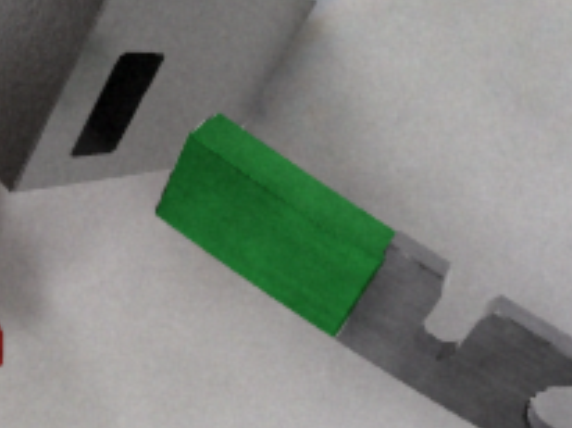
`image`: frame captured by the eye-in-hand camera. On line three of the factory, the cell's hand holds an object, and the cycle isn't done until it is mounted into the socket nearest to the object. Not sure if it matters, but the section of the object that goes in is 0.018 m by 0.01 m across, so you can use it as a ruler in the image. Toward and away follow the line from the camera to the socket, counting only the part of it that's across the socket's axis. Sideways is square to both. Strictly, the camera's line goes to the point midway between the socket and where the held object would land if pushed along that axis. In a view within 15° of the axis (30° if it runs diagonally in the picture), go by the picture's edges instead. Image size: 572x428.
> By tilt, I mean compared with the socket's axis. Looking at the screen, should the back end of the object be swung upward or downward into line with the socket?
downward

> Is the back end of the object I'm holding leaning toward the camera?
No.

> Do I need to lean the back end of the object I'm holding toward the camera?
Yes.

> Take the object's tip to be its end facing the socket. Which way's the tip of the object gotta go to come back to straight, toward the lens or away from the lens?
Away
